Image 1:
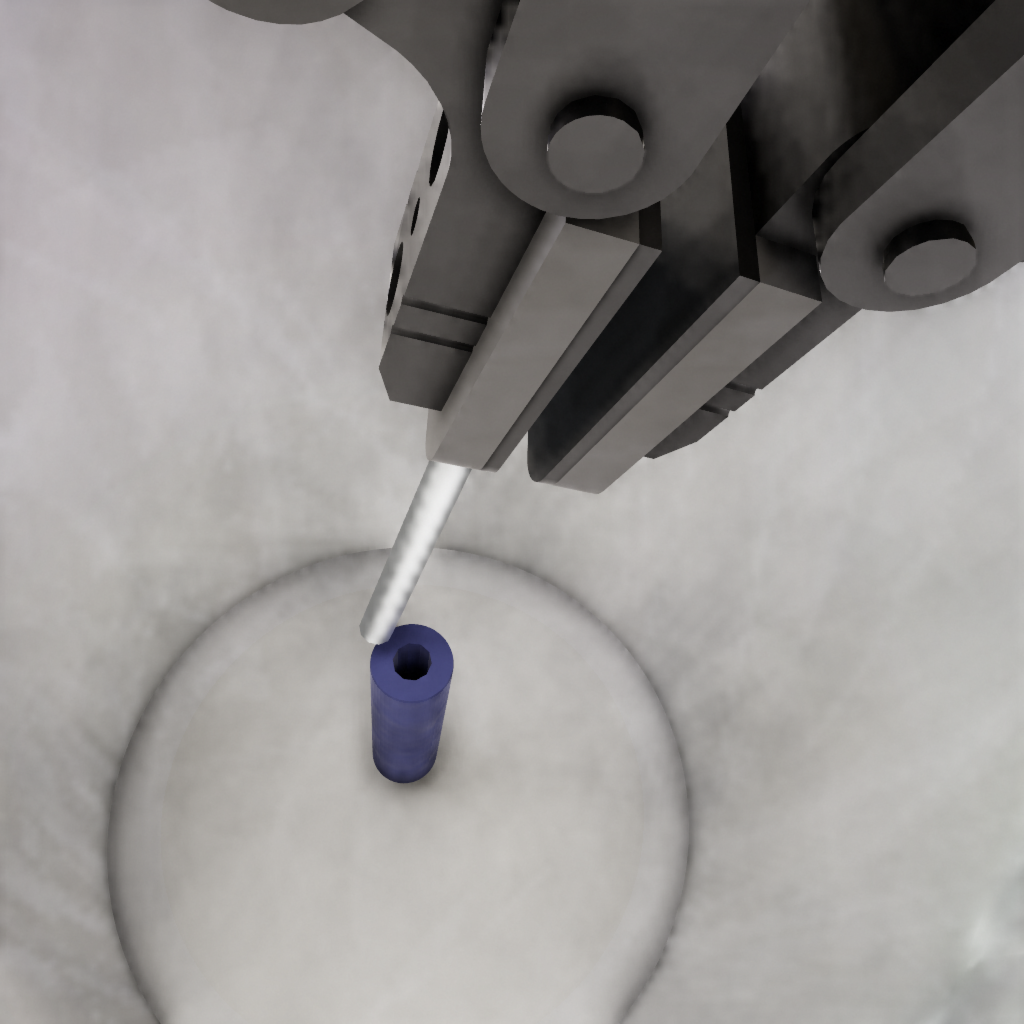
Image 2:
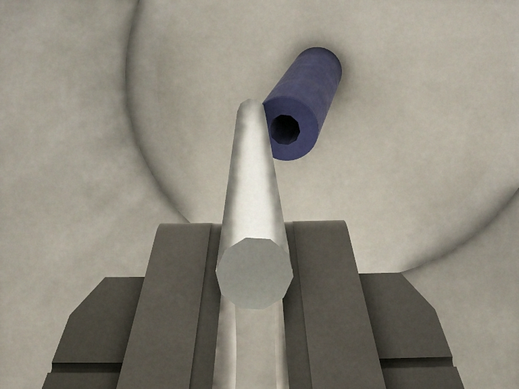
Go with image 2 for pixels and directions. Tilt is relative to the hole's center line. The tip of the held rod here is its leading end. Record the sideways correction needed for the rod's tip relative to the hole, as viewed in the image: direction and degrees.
Right, 13°
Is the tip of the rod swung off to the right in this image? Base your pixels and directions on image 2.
No.
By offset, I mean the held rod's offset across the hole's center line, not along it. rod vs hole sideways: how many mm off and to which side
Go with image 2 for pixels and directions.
6.5 mm, left
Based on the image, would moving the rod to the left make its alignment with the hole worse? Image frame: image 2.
Yes
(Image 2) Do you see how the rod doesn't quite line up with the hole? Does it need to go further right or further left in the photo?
It needs to go further right.
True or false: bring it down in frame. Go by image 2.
True
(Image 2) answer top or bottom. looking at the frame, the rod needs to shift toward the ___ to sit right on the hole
bottom
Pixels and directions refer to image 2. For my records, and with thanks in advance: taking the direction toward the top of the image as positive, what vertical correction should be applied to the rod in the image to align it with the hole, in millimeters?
-4.2 mm
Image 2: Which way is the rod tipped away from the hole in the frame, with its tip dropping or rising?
dropping
